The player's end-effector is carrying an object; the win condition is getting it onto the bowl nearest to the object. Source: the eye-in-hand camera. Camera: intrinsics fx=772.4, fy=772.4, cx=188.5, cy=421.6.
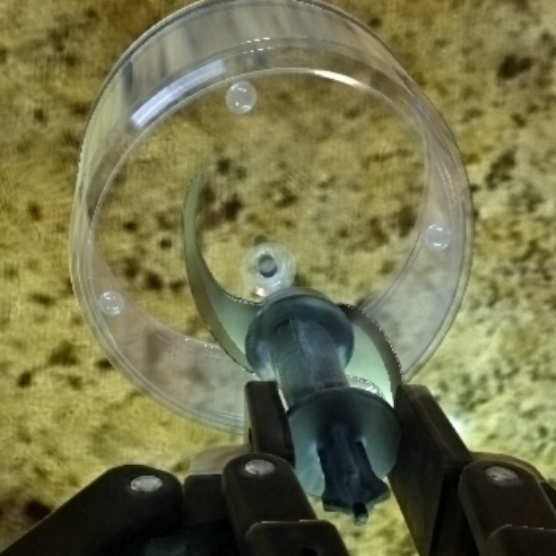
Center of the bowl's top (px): (274, 270)
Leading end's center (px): (294, 329)
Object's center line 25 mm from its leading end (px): (309, 374)
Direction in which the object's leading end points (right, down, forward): [-0.03, -0.54, 0.84]
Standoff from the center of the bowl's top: 6.1 mm
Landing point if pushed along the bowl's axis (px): (292, 321)
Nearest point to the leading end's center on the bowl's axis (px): (275, 277)
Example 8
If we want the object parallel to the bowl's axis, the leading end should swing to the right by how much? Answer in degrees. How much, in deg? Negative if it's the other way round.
3
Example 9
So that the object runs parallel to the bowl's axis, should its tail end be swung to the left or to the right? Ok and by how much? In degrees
3 degrees left
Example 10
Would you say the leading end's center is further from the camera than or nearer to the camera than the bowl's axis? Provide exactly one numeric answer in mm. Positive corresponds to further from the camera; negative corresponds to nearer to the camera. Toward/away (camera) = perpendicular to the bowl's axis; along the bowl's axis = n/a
15.5
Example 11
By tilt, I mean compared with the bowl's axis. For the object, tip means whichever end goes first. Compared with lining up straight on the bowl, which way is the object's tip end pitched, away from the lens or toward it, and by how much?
Toward the lens, 5°
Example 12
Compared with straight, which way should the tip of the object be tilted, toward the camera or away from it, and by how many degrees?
Away from the camera, 5°
